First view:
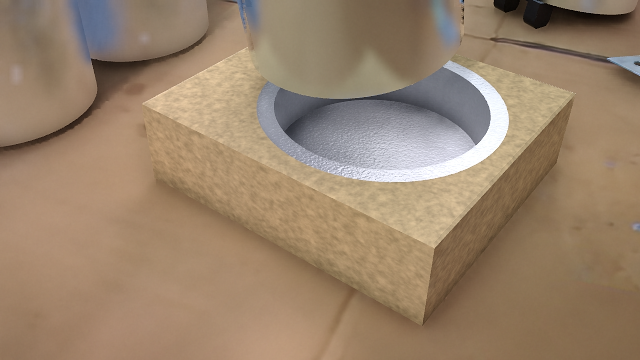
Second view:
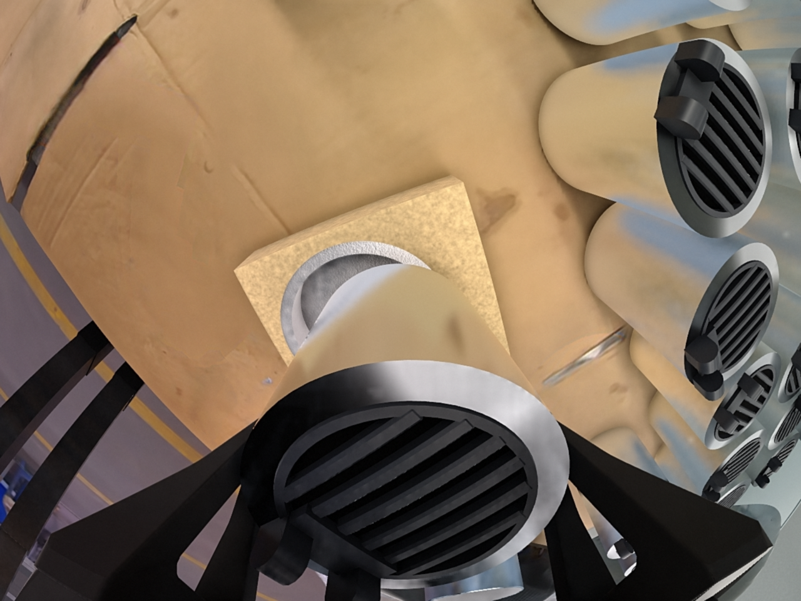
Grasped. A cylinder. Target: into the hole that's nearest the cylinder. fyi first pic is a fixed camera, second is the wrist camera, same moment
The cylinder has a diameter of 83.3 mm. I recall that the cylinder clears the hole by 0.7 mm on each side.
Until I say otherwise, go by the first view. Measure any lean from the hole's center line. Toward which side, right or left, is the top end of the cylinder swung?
left
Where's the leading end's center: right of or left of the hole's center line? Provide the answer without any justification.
left
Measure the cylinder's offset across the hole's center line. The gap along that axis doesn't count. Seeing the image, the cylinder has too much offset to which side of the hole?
The left
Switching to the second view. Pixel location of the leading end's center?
[398, 345]
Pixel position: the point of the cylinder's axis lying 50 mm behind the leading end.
[400, 395]
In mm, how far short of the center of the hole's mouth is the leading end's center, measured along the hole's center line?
22.9 mm
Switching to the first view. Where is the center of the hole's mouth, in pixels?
[381, 104]
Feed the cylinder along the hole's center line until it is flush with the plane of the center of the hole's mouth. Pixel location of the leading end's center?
[352, 85]
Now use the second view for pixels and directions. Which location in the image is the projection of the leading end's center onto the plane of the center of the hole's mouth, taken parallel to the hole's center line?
[397, 323]
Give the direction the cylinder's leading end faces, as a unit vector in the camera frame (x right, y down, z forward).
[-0.02, -0.27, 0.96]
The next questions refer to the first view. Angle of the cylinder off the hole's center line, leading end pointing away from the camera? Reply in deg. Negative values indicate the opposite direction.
+6.1
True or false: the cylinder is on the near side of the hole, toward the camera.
False
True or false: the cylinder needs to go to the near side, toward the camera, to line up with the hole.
True
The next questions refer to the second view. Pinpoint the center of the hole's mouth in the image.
[365, 325]
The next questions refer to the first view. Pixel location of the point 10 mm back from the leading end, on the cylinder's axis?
[352, 11]
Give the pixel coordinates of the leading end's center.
[354, 34]
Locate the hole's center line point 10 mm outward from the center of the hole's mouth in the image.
[383, 82]
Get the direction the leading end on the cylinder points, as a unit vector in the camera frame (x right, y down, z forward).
[0.13, 0.72, 0.68]
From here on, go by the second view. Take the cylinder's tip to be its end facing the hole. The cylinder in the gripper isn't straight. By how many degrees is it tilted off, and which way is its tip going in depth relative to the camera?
9.6°, tip away from the camera
